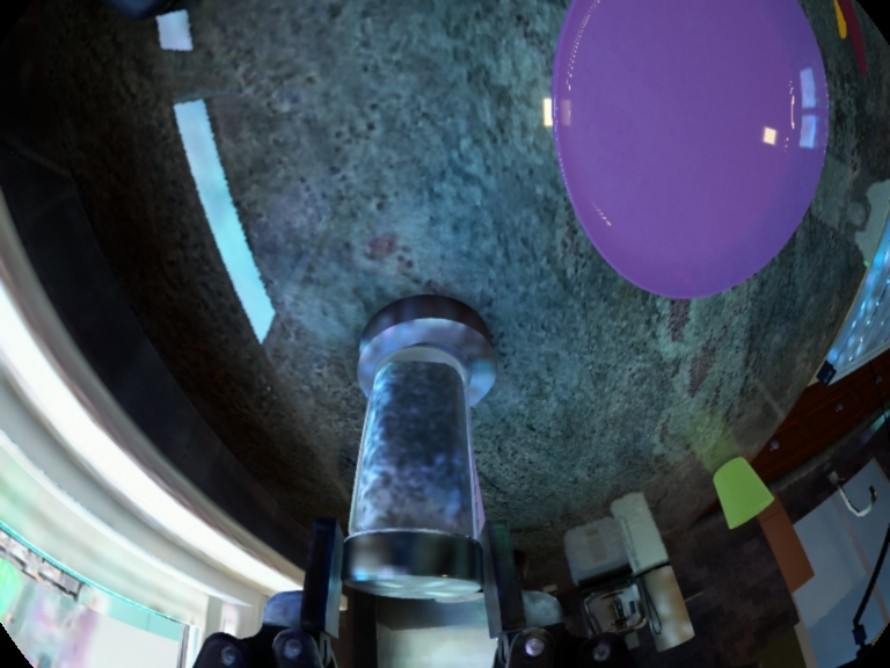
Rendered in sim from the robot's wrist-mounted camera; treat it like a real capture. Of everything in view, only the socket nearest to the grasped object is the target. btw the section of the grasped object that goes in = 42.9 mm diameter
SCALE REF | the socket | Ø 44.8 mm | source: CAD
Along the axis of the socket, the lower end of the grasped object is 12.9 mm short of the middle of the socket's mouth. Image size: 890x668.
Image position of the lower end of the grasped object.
[419, 377]
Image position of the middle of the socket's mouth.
[427, 376]
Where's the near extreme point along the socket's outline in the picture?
[425, 342]
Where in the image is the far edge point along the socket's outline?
[429, 405]
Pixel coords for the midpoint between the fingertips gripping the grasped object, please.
[410, 525]
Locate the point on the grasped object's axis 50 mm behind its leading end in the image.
[415, 477]
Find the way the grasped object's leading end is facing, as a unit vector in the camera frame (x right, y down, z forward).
[-0.01, -0.64, 0.77]
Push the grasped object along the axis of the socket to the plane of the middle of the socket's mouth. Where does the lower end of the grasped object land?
[418, 358]
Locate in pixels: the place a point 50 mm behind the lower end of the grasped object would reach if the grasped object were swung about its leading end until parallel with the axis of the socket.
[426, 474]
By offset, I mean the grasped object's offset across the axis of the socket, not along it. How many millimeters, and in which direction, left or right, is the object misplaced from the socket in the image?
4 mm, left
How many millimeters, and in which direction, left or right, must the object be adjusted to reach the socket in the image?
4 mm, right
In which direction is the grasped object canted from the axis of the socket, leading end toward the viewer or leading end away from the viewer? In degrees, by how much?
Toward, 1°
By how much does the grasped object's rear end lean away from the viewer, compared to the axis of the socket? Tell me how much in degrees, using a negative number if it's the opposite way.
+1
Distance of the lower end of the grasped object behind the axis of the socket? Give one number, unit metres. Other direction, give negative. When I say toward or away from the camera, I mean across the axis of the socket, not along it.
-0.013
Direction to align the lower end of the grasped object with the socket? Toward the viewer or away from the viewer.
Away
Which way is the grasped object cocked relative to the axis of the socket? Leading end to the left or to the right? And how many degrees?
Right, 5°
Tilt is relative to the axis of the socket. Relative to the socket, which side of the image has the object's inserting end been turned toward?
Right
